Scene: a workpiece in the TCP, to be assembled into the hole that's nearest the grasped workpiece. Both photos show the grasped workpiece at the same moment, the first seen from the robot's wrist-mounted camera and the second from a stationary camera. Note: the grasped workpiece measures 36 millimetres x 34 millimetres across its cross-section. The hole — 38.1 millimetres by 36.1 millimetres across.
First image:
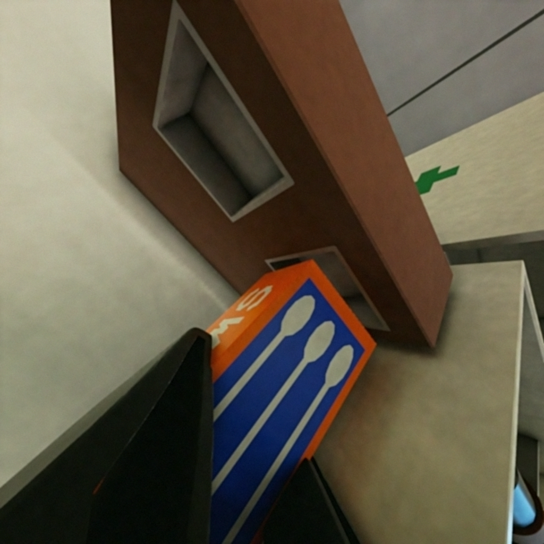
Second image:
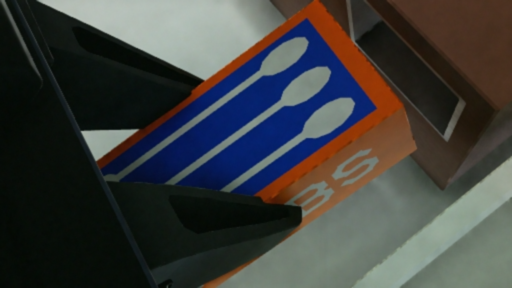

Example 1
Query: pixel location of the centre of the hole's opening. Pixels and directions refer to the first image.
(321,292)
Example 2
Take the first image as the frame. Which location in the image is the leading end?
(313,303)
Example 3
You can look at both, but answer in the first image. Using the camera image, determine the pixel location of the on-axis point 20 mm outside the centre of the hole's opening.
(296,332)
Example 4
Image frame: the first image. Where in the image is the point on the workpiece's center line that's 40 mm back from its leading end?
(237,395)
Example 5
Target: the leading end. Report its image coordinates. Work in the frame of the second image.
(369,76)
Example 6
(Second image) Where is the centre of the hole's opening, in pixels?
(399,66)
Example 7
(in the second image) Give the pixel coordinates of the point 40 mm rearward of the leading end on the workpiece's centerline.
(244,165)
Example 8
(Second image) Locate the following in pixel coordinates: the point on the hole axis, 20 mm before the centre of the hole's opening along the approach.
(339,115)
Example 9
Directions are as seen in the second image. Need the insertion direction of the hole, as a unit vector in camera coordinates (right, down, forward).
[0.77, -0.63, -0.02]
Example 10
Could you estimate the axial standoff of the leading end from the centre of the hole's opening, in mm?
8.0 mm
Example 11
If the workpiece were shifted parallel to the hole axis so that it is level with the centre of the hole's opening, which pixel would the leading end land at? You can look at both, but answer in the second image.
(394,57)
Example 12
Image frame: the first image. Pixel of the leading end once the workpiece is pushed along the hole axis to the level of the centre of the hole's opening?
(323,288)
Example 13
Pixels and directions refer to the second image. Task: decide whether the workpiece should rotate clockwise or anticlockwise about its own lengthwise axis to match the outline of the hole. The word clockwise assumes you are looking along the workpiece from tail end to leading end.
Clockwise
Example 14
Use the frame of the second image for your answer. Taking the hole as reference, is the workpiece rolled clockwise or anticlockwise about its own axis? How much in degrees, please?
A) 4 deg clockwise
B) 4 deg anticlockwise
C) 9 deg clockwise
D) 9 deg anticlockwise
D
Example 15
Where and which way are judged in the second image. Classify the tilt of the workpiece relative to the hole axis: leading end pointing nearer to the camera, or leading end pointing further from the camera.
Nearer
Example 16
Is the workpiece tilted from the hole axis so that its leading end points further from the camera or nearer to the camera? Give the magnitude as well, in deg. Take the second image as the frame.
Nearer, 5 deg
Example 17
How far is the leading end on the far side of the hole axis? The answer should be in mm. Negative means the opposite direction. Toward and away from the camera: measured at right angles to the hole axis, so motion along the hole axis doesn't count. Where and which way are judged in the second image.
-1.8
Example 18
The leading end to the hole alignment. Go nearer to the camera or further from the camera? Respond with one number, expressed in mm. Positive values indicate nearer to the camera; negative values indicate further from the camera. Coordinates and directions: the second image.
-1.8
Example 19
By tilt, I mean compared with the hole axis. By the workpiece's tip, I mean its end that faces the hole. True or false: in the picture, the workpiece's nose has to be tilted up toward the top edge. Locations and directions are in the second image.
True
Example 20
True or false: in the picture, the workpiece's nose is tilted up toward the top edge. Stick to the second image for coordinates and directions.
False
